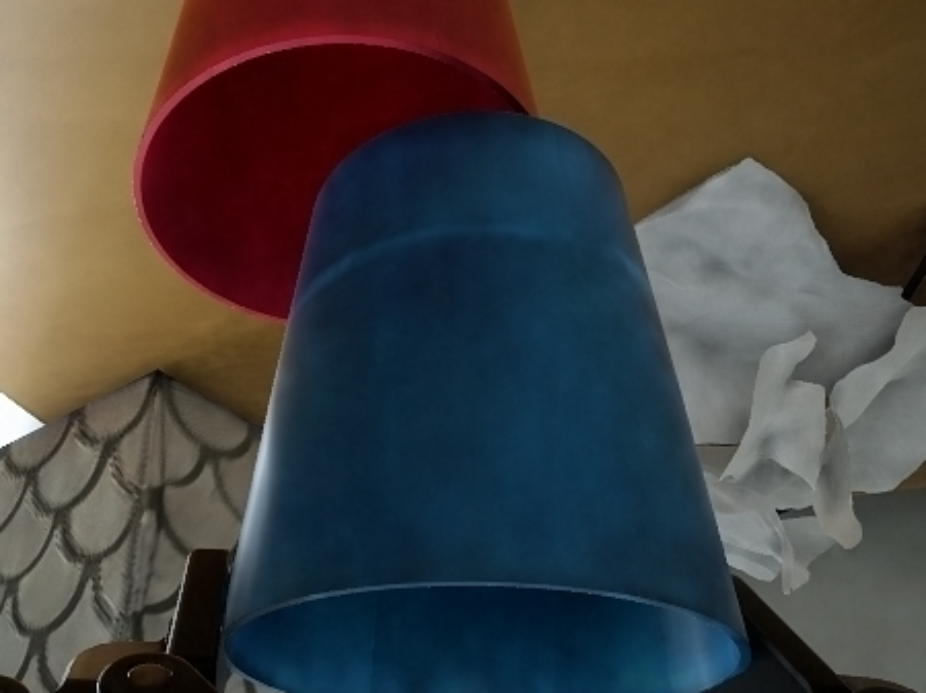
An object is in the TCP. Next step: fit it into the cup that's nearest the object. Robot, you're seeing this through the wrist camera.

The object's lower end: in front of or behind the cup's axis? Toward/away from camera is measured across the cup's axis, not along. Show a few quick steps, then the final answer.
Leading end at (464,225), cup at (339,209)
Gap along the axis ≈ 2.2 mm
Pushed straight in, it lands at (463,216)
Its miss has a component of 11.8 px away from the viewer
Scale that way ≈ 3.67 px/mm
Offset = 11.8 / 3.67 = 3.2 mm
So: behind
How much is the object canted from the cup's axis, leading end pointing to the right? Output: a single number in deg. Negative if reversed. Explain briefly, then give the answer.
Leading end at (464,225)
50 mm back along its center line: (468,467)
If it were straight, that would be at (474,465)
The difference has a component of 6.4 px to the left
At about 6.19 px/mm, that's 6.4 / 6.19 = 1.0 mm
Its rear end leans asin(1.0 / 50) = 1° that way, so its leading end points to the right
So: 1
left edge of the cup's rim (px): (145,218)
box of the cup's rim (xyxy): [141, 43, 543, 324]
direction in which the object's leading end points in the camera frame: [0.06, -0.91, 0.41]
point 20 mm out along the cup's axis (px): (337,297)
